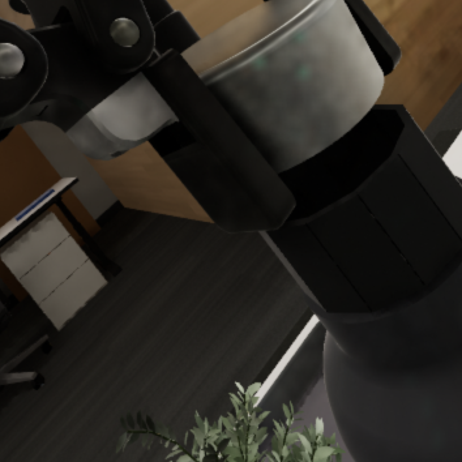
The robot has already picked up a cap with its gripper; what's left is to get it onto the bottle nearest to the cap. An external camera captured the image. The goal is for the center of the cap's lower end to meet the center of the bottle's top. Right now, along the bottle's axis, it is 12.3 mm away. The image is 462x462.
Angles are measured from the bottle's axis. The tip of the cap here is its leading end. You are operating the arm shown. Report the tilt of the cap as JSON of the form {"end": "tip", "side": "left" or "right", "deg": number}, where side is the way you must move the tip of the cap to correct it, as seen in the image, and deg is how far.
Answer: {"end": "tip", "side": "right", "deg": 6.0}

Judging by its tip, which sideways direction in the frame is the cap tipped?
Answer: Left

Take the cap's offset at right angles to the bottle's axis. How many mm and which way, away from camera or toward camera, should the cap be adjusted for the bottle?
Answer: 5.5 mm toward the camera.

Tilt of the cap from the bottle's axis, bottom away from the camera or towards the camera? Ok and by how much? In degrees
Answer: Away, 6.2°
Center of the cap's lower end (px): [284, 118]
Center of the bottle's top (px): [325, 161]
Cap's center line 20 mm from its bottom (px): [243, 48]
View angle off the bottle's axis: 68.9°
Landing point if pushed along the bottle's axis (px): [314, 158]
